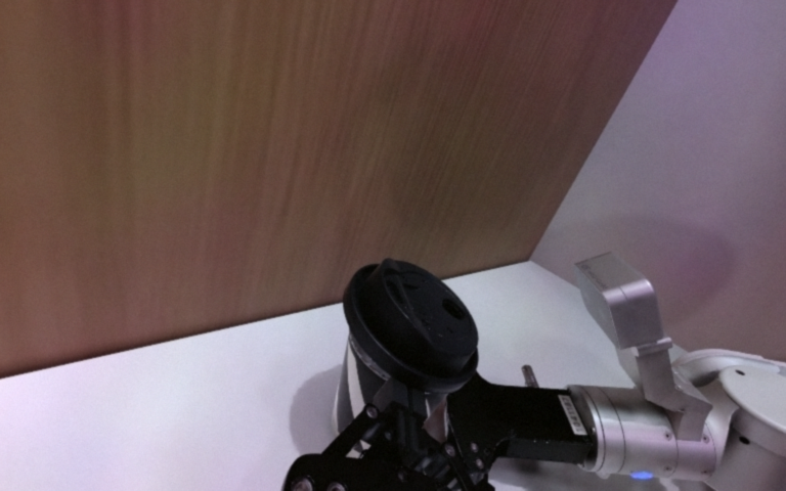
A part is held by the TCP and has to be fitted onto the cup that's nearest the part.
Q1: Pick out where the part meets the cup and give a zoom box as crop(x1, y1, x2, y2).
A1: crop(240, 160, 520, 440)
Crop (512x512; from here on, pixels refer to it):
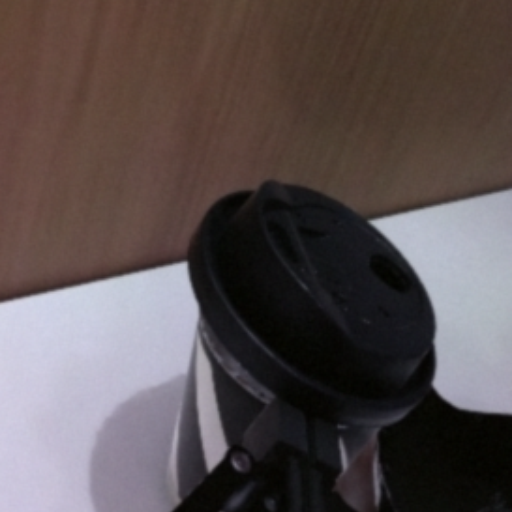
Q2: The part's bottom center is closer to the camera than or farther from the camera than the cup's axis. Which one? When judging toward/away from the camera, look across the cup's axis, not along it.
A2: Closer
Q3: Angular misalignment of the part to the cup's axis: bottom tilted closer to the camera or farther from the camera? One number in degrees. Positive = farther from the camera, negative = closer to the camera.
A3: 1
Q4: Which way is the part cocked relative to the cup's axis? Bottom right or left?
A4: Left
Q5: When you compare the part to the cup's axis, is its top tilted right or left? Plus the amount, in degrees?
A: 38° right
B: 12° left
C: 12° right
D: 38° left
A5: C
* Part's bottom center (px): [309, 299]
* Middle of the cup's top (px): [308, 326]
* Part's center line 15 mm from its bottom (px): [334, 269]
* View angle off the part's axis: 56°
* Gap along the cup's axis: 27 mm
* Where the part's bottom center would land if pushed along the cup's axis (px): [282, 358]
